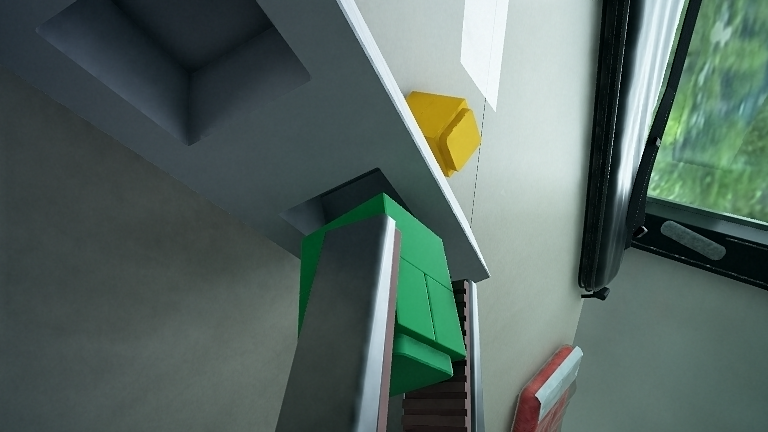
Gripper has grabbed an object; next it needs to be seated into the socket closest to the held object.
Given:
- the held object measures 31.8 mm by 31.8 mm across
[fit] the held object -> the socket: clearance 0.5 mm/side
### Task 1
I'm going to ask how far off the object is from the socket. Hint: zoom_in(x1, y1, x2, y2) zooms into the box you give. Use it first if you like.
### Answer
zoom_in(180, 100, 480, 400)
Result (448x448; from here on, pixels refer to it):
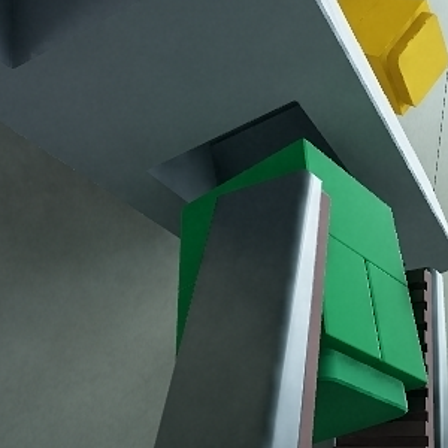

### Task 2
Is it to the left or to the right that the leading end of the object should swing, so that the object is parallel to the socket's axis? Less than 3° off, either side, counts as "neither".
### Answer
Left
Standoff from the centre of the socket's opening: 7.6 mm

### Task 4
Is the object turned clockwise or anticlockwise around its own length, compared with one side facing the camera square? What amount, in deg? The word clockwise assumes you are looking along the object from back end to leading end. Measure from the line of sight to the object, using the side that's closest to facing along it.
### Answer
35° anticlockwise
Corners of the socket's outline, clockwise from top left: [145, 170], [295, 99], [352, 176], [227, 231]
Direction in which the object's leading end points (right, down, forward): [-0.09, -0.78, 0.62]

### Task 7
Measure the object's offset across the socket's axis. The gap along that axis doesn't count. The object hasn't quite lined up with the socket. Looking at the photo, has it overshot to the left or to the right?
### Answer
It has overshot to the right.

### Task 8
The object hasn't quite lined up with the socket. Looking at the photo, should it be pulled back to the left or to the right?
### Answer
It should be pulled back to the left.
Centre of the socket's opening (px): [257, 174]
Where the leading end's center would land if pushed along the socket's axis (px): [281, 178]

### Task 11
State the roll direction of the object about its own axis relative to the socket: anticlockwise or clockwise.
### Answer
Anticlockwise

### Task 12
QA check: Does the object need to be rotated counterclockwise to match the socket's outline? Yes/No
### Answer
No

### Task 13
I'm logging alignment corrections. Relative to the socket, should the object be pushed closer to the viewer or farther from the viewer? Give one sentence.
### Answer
It should be pushed closer to the viewer.

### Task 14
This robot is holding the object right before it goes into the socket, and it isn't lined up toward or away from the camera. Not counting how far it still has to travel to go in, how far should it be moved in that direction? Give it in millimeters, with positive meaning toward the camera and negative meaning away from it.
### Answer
+4.1 mm
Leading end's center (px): [289, 208]
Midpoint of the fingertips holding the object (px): [337, 247]

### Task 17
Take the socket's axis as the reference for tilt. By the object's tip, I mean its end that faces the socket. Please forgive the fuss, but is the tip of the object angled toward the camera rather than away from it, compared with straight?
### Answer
No

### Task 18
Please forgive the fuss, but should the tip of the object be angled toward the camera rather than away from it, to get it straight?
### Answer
Yes
